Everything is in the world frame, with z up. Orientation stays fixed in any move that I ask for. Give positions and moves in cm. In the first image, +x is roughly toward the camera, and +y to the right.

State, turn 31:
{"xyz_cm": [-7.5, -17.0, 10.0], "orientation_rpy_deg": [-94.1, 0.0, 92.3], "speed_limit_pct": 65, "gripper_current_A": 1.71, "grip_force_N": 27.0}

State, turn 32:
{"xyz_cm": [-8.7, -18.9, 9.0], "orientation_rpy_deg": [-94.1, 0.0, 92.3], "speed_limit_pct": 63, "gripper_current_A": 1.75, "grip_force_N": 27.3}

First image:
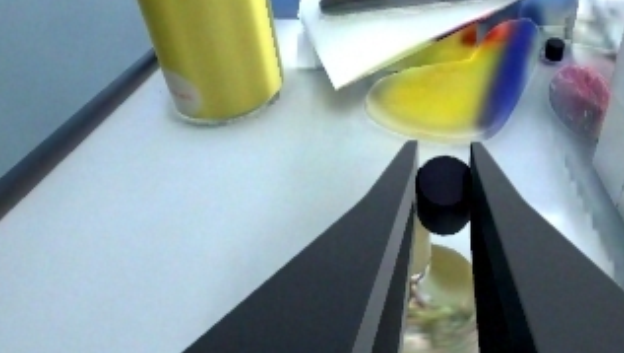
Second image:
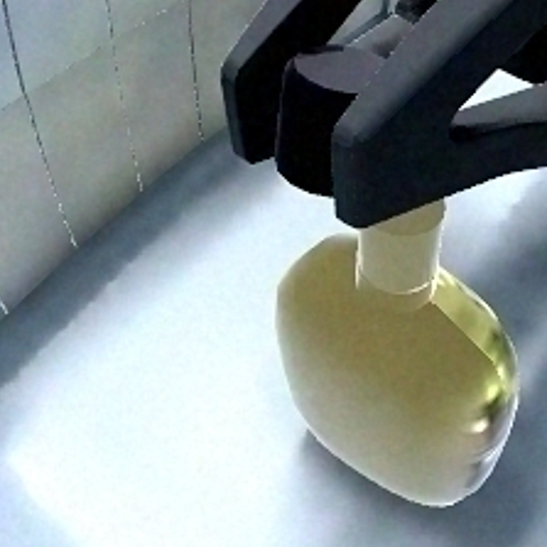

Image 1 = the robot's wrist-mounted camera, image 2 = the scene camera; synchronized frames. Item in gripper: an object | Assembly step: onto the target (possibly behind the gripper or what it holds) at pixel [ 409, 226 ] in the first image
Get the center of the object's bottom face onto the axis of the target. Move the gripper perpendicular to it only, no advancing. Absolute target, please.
[-8.3, -19.8, 9.0]
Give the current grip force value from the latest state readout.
27.3 N
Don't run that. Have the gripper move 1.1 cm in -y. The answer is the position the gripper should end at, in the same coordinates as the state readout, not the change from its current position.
[-8.7, -20.0, 9.0]
